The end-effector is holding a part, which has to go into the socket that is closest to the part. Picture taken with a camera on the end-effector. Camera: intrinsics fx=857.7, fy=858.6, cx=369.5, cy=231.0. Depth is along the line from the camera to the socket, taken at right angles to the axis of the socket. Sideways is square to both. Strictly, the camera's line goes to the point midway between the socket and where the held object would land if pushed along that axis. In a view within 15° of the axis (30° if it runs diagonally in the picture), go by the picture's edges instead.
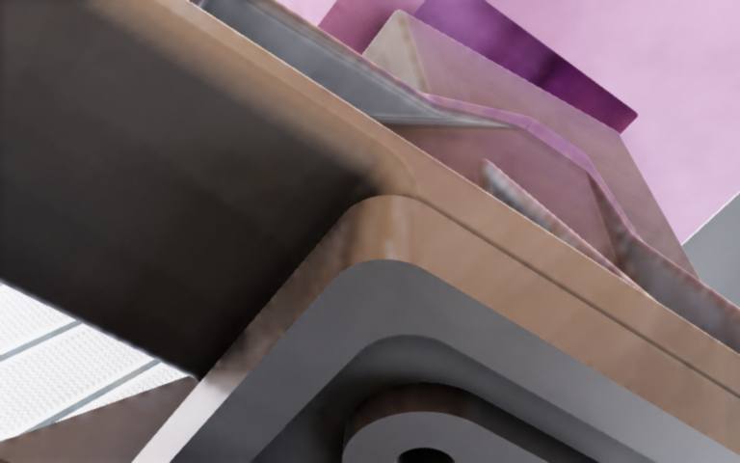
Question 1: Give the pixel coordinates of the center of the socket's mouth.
(456,157)

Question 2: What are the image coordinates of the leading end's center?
(426,175)

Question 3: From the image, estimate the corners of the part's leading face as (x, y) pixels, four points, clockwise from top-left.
(396,5), (619,130), (447,297), (234,220)

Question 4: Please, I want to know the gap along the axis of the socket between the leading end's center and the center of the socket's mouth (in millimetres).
6

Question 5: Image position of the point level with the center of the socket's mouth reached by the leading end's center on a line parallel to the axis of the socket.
(418,158)

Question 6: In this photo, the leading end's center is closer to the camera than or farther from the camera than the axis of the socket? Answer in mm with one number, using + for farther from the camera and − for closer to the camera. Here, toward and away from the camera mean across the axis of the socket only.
-4

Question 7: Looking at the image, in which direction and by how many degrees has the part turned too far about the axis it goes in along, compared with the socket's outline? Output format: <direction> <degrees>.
counterclockwise 5

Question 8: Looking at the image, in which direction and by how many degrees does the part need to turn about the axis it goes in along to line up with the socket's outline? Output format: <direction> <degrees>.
clockwise 5

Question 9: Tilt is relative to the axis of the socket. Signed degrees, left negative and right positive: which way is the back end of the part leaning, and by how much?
-6°

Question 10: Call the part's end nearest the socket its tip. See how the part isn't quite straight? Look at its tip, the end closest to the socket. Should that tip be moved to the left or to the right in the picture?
Left

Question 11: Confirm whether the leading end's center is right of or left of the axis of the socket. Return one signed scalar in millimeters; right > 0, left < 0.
-7

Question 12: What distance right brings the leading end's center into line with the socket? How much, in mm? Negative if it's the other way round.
7

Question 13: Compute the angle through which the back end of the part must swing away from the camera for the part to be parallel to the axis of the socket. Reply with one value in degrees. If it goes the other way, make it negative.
-3

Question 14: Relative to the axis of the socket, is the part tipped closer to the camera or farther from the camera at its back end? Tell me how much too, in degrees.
3° farther
